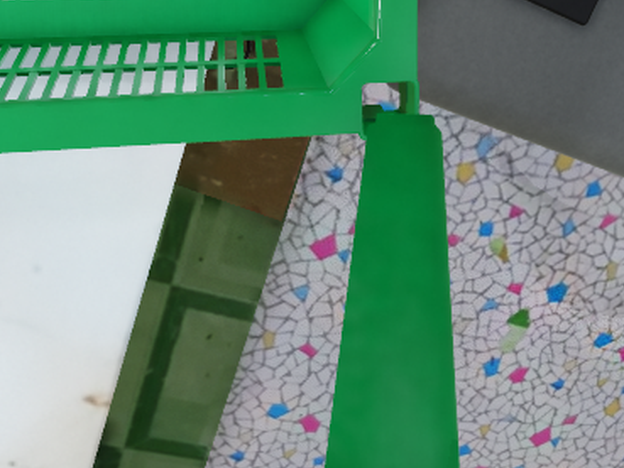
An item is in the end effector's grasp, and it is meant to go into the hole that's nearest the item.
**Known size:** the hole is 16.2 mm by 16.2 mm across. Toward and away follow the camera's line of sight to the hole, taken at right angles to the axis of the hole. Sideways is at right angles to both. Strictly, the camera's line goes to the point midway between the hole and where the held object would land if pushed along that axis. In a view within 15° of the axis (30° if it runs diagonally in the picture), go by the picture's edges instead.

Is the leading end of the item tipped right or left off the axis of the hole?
right

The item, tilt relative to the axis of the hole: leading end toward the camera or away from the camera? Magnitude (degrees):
0 degrees

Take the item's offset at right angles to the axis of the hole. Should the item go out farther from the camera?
No

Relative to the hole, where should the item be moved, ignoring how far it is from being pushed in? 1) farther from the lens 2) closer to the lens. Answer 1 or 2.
2
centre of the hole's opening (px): (388, 109)
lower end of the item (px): (405, 140)
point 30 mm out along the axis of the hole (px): (406, 140)
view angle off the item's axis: 25 degrees
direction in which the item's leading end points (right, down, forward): [0.00, -0.61, 0.80]
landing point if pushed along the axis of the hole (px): (389, 111)
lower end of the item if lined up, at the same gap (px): (405, 137)
